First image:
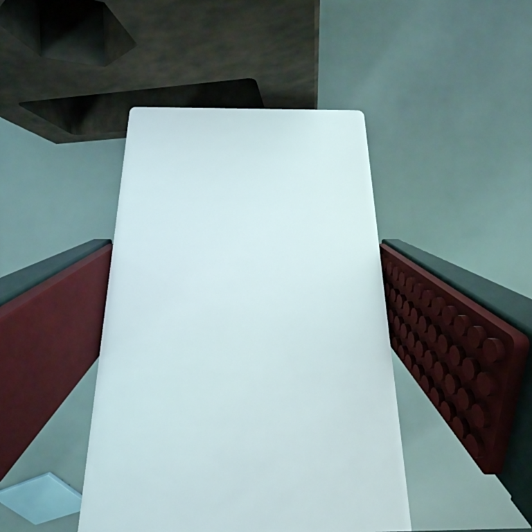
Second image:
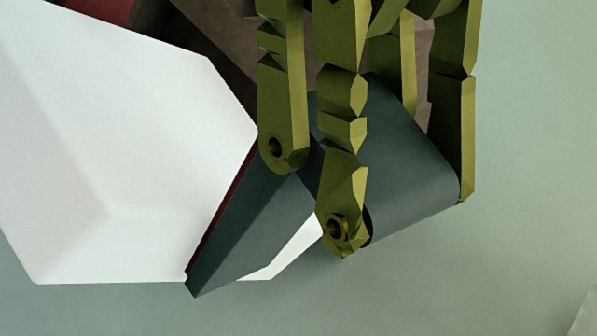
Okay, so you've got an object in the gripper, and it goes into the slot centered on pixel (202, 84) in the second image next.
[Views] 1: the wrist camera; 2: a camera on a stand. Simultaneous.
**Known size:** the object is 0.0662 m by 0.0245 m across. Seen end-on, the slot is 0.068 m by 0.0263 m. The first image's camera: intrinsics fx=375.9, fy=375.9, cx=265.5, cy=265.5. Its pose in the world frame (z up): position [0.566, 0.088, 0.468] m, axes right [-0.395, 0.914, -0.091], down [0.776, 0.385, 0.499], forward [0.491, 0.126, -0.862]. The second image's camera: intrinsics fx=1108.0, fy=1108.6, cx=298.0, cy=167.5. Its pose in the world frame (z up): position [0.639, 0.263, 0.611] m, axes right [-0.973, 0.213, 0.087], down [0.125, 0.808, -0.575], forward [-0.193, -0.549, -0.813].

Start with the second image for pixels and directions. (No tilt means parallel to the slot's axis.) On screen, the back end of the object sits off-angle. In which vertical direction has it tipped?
Up
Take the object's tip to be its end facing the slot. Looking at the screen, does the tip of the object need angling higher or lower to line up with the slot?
Higher
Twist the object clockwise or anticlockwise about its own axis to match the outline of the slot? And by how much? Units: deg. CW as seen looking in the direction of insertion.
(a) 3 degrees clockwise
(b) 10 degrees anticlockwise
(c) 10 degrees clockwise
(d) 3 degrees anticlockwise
b
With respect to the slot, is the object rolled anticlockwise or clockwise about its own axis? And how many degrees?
Clockwise, 10 degrees
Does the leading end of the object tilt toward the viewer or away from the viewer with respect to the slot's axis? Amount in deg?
Away, 14 degrees
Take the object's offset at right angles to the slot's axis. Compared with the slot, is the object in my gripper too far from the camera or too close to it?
It's too close to the camera.
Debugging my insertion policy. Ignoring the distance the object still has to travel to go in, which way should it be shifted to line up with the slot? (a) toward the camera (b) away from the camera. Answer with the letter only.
b
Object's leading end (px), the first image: [248, 133]
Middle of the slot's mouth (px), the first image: [150, 111]
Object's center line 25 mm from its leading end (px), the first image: [248, 206]
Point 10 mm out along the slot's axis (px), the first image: [152, 143]
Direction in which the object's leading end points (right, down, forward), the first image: [-0.01, -0.95, 0.31]
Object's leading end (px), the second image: [237, 166]
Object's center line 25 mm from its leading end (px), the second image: [194, 158]
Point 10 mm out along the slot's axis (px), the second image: [179, 87]
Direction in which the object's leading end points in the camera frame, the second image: [0.43, 0.08, 0.90]
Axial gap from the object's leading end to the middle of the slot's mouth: 7 mm
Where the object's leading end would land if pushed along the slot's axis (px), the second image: [253, 162]
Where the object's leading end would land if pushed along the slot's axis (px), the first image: [247, 111]
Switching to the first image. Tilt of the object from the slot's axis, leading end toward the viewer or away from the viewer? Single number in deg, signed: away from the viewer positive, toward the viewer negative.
17
